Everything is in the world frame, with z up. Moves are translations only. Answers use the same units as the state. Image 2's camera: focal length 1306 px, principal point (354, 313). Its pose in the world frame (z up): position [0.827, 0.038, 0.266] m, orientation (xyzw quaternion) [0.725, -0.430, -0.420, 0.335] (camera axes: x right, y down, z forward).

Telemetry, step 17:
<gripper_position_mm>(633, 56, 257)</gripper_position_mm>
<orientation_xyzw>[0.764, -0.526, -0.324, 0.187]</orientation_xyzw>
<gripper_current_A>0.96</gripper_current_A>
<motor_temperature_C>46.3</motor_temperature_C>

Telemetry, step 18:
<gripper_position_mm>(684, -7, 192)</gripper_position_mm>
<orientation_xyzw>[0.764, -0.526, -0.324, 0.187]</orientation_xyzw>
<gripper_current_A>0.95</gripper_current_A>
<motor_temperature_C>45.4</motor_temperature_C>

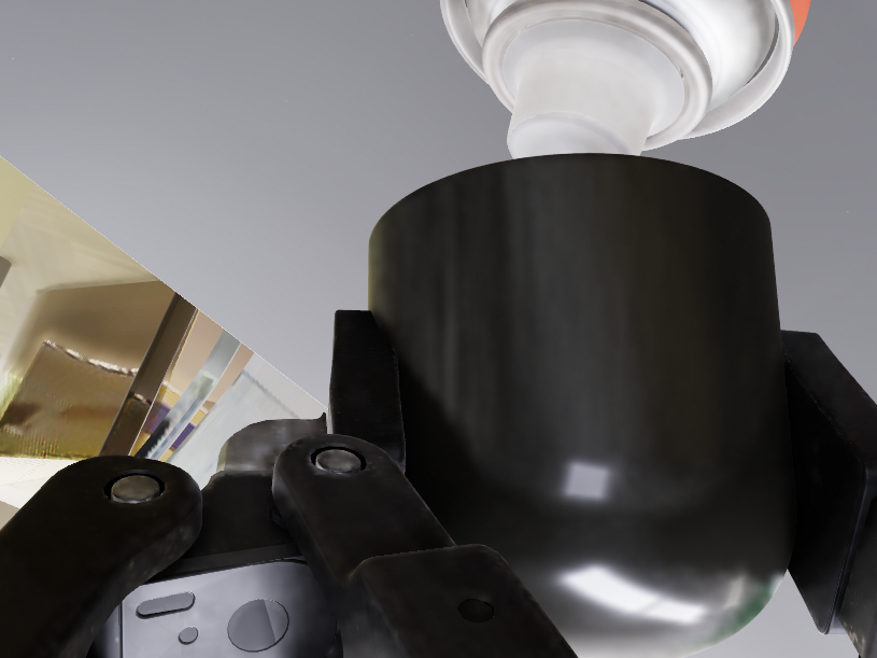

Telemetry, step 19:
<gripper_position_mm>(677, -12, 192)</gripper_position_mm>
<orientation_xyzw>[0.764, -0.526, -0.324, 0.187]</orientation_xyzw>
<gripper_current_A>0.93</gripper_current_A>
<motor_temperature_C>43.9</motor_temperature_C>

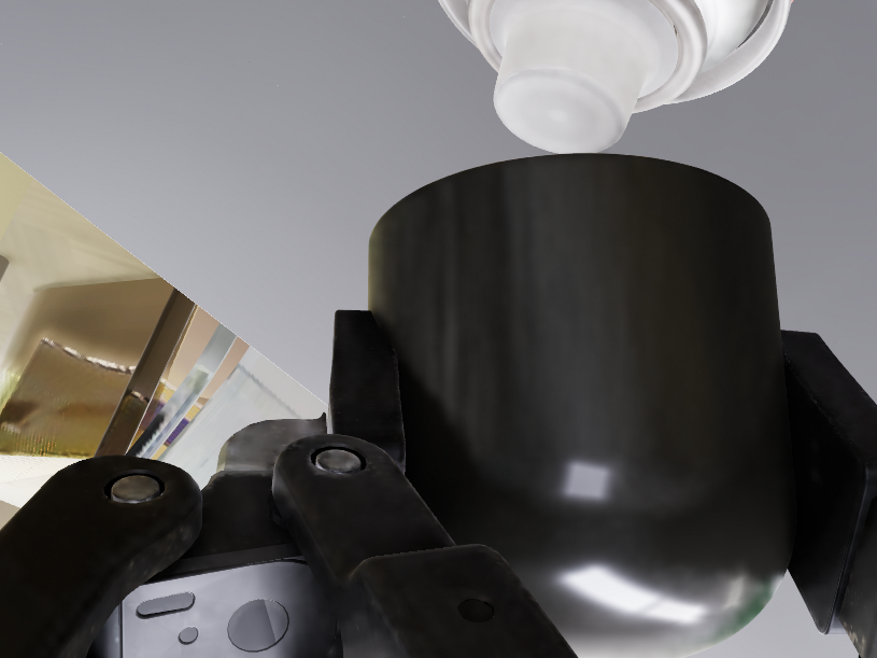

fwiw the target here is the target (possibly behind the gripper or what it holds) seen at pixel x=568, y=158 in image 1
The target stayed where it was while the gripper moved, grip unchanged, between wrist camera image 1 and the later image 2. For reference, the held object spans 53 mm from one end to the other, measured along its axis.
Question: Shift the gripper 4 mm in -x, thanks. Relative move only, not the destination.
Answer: (-4, 0, 0)

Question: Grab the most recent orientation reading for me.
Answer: [0.764, -0.526, -0.324, 0.187]
